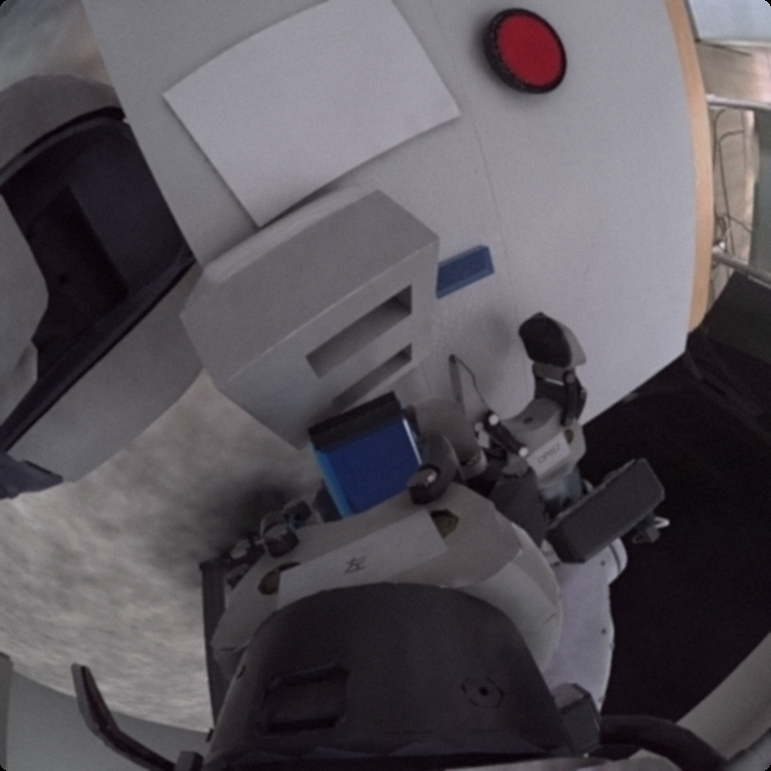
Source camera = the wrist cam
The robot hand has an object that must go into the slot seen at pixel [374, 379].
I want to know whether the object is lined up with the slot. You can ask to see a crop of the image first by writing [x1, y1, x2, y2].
[210, 320, 440, 550]
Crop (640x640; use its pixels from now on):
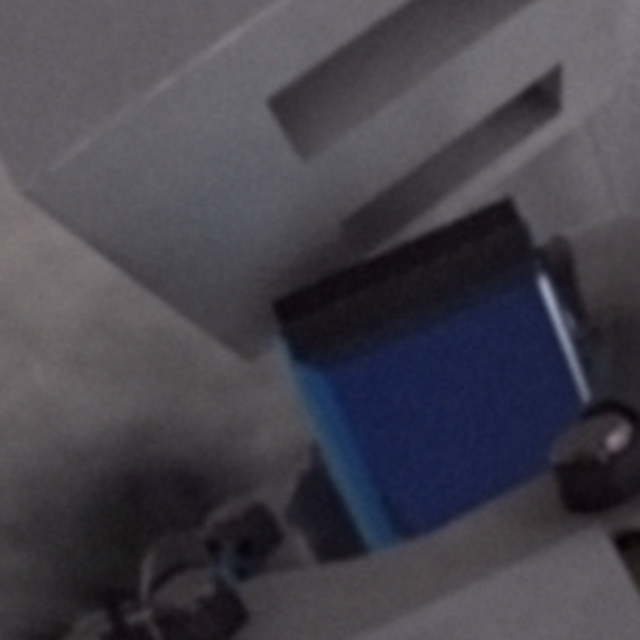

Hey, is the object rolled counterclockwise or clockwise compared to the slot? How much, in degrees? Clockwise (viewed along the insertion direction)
Counterclockwise, 6 deg

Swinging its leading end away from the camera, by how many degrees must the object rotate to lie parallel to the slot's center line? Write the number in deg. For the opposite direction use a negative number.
1

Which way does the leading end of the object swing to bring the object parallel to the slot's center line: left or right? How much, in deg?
Left, 15 deg
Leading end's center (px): (398, 256)
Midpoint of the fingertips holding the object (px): (471, 423)
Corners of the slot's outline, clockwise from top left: (337, 223), (562, 60), (562, 112), (360, 261)
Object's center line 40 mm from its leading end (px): (483, 460)
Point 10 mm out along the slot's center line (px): (490, 203)
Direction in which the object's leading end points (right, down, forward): [-0.39, -0.87, 0.32]
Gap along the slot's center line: 7.9 mm
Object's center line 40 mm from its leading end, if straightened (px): (534, 429)
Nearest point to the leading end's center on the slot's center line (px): (483, 194)
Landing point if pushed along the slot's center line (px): (373, 224)
